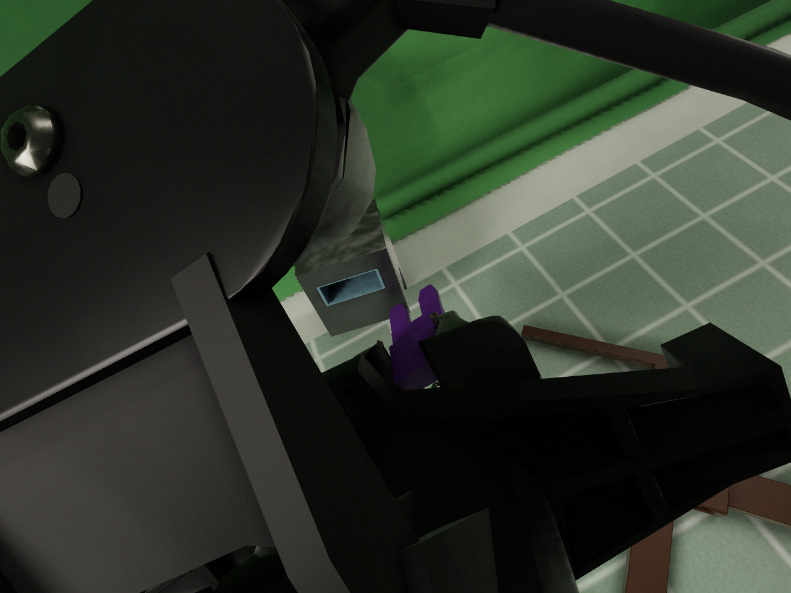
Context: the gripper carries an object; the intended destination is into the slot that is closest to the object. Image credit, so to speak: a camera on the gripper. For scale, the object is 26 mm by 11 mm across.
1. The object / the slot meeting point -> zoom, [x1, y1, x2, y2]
[230, 180, 510, 460]
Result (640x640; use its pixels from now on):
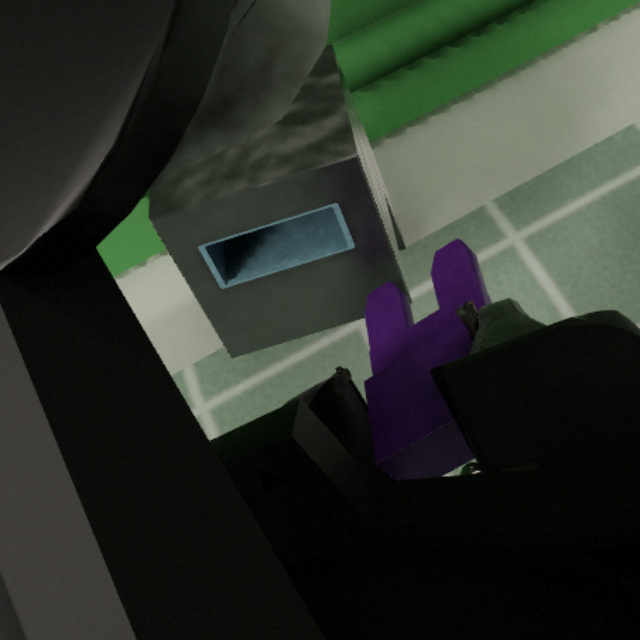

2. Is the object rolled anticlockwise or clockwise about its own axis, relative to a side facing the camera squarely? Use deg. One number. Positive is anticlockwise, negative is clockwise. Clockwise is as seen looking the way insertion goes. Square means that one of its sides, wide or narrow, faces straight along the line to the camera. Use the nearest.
25

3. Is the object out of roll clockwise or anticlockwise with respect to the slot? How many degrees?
anticlockwise, 20°

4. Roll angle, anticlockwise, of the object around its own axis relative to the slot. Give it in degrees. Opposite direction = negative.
20

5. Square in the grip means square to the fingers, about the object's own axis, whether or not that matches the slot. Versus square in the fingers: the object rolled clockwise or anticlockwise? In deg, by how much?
anticlockwise, 8°

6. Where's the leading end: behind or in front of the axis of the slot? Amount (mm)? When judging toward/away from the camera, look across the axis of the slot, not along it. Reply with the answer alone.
behind, 10 mm

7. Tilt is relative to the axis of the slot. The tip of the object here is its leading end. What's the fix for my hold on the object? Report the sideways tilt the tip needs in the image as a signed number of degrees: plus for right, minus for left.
-2°

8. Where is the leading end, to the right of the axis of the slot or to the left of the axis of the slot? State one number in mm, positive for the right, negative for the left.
27

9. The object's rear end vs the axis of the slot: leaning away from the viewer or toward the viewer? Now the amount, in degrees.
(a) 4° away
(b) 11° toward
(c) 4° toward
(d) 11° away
c

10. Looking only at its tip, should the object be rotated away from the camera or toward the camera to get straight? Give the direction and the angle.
Toward the camera, 4°
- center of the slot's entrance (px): [277, 247]
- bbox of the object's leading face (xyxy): [363, 234, 469, 305]
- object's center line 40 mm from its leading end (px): [448, 414]
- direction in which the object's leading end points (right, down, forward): [-0.11, -0.62, 0.77]
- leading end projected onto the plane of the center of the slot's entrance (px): [412, 256]
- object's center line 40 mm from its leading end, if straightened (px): [457, 424]
